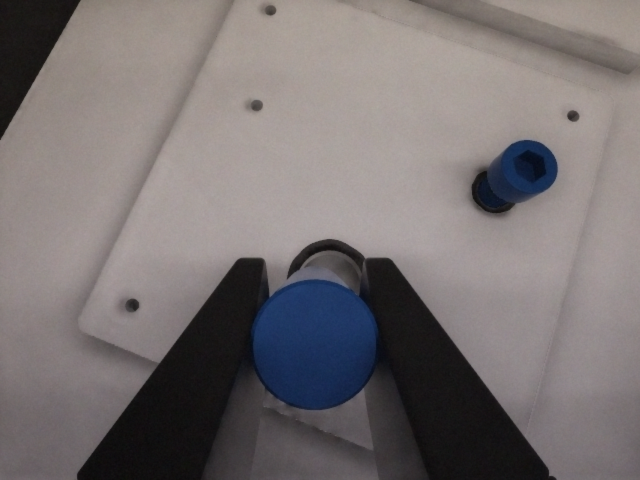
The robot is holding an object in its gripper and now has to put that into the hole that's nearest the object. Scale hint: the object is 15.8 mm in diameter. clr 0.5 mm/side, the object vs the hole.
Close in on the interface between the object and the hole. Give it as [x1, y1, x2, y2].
[230, 190, 430, 390]
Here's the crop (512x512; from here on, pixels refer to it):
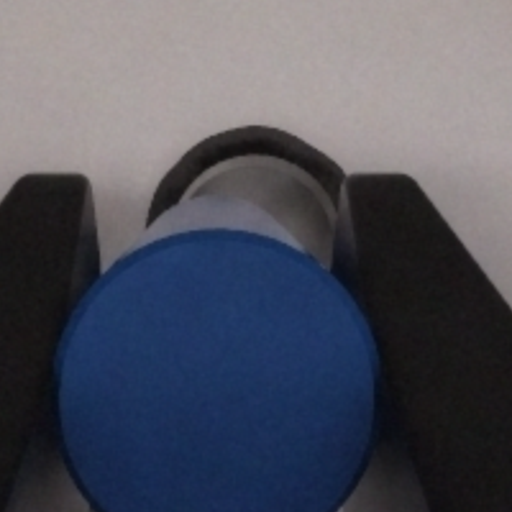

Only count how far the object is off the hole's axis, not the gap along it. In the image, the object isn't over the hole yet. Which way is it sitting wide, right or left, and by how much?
Left, 4.0 mm

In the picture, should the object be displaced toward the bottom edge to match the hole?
No

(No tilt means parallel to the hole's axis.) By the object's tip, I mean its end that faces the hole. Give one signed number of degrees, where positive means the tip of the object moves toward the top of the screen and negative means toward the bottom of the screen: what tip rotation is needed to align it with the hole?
-9.2

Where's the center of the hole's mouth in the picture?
(256, 238)

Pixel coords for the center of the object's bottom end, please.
(215, 279)

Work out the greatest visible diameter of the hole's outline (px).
173

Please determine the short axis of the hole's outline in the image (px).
170

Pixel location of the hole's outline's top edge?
(256, 153)

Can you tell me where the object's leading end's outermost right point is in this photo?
(299, 279)

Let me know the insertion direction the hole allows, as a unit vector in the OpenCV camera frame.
[-0.01, 0.19, 0.98]

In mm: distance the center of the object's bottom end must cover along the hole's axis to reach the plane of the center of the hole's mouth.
Unclear from nearly end-on: about 0 to 11 mm. A look from the side would help.

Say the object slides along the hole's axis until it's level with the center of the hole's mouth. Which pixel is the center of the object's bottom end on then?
(215, 281)

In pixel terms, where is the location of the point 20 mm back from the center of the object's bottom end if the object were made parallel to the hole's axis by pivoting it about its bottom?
(214, 266)

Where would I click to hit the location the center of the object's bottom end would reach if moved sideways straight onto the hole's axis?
(257, 234)
